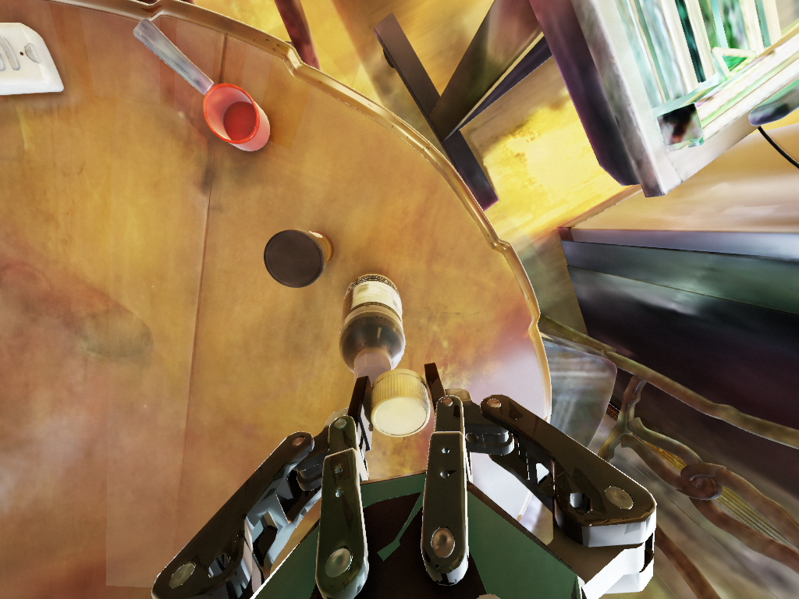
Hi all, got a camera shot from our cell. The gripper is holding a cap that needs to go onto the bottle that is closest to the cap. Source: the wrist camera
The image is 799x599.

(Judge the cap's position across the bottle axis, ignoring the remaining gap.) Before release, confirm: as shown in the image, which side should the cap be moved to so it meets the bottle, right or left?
Left
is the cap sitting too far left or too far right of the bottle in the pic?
too far right
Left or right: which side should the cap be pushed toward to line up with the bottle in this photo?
left
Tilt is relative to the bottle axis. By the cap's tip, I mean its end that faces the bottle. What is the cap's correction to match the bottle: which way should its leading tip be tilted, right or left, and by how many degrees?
Left, 4 degrees
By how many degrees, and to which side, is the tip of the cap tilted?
4° to the right
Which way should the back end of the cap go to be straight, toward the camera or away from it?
Toward the camera, by 10°.
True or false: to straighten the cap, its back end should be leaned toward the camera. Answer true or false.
true
